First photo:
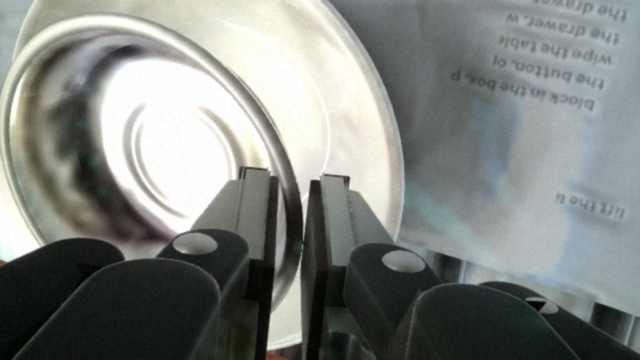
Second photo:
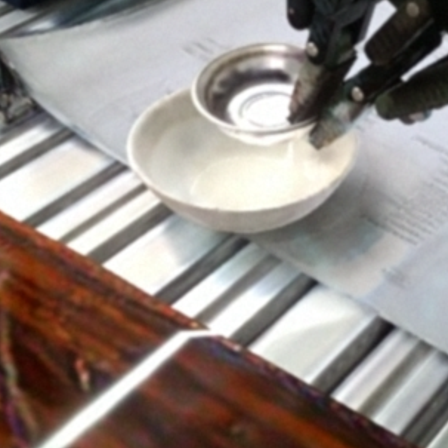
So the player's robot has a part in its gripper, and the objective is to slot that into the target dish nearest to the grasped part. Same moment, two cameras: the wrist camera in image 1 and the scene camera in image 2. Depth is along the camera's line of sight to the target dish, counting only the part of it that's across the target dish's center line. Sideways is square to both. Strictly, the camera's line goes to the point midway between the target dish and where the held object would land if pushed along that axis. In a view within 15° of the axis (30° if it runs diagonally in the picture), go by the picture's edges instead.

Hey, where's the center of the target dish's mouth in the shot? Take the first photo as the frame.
[184, 160]

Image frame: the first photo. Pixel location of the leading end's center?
[184, 159]

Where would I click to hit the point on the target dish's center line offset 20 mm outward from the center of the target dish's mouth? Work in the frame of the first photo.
[128, 192]

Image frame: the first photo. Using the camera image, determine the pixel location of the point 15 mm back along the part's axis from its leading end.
[138, 191]

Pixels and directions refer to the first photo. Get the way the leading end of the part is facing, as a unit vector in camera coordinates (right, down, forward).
[0.40, -0.41, 0.82]

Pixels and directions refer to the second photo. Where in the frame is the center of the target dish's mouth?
[243, 139]

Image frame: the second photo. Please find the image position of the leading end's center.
[270, 112]

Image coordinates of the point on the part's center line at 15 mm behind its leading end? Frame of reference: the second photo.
[268, 84]

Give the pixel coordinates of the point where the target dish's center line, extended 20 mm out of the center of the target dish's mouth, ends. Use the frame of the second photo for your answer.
[242, 101]

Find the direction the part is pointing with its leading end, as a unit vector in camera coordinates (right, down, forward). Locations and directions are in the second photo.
[0.00, 0.76, 0.65]

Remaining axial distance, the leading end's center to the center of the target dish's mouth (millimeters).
14.3 mm

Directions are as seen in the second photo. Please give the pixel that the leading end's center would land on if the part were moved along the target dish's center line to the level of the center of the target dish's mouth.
[271, 139]

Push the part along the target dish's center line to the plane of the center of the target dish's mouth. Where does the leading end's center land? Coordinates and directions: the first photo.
[222, 137]

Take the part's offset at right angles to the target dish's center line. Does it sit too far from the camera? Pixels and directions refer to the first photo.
No.

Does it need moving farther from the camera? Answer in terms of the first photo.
Yes.

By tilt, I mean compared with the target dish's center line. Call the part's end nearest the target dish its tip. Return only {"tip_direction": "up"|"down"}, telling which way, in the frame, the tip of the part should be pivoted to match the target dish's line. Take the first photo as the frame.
{"tip_direction": "down"}

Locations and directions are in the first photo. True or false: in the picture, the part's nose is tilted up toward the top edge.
True

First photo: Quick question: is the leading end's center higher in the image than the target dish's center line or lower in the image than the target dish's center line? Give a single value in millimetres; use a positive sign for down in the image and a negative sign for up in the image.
-0.3

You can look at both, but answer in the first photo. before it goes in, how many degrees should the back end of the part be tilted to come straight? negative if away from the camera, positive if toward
+3°

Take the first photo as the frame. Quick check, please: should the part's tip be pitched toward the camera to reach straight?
No
